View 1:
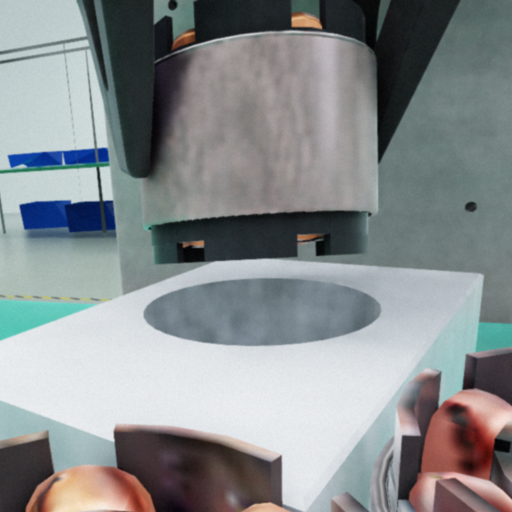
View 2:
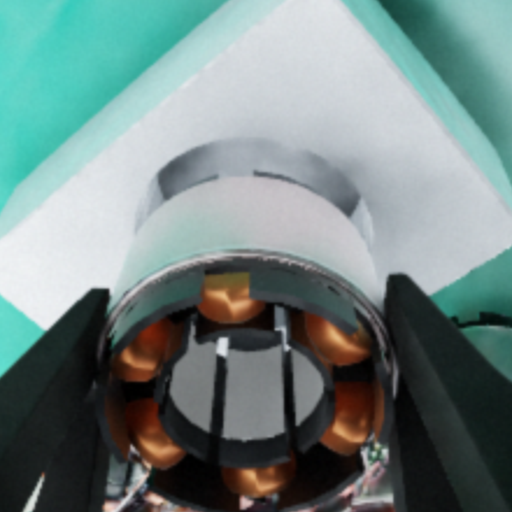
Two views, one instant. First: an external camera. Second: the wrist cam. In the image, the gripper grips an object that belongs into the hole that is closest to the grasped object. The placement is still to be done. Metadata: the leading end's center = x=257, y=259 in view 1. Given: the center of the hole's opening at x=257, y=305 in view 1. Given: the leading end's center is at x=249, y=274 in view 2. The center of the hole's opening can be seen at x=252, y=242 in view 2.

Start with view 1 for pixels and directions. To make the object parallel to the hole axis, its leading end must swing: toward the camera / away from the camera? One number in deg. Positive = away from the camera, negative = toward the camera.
12
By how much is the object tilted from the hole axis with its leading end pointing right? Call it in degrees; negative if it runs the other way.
1
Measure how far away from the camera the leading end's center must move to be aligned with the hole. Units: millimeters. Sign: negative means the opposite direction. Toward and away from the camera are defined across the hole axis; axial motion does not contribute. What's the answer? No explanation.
0.2
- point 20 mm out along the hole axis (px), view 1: x=255, y=205
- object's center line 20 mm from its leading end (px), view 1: x=253, y=155
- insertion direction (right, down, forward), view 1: [0.07, 0.95, 0.30]
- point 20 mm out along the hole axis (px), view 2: x=244, y=312
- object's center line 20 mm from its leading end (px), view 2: x=247, y=334
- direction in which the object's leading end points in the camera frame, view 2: [0.01, -0.34, 0.94]
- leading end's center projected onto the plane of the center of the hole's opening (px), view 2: x=252, y=243
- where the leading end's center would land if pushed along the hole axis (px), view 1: x=258, y=305
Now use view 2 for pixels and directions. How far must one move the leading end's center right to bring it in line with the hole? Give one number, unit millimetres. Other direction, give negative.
0.0
